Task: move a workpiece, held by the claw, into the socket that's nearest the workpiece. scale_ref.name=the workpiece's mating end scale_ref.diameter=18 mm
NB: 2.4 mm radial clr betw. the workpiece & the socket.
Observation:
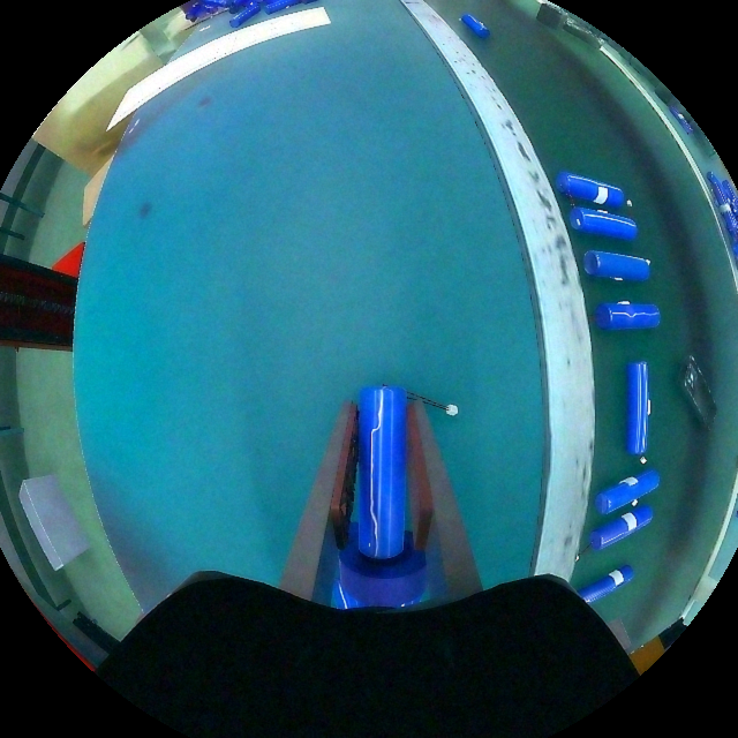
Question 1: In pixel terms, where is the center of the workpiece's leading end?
(381, 549)
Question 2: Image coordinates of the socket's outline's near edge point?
(385, 566)
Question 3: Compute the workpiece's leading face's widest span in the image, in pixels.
44 px
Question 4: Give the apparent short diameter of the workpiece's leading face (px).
19 px
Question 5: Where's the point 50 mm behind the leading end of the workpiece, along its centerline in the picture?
(383, 432)
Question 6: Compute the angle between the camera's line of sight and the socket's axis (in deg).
54 degrees
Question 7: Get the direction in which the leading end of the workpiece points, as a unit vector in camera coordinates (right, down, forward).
[-0.01, 0.99, -0.16]
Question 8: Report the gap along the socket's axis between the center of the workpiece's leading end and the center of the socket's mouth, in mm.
2.6 mm
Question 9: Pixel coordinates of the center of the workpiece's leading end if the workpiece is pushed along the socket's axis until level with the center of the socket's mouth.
(381, 554)
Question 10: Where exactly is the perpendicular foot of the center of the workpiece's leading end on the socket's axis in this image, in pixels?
(385, 545)
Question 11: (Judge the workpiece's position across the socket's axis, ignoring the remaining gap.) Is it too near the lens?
Yes
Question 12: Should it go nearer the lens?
No
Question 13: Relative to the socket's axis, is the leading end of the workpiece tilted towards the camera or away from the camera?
towards
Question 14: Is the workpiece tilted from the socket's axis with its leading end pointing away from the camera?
no
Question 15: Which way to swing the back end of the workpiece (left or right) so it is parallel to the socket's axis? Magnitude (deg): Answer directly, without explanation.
left, 1 degree
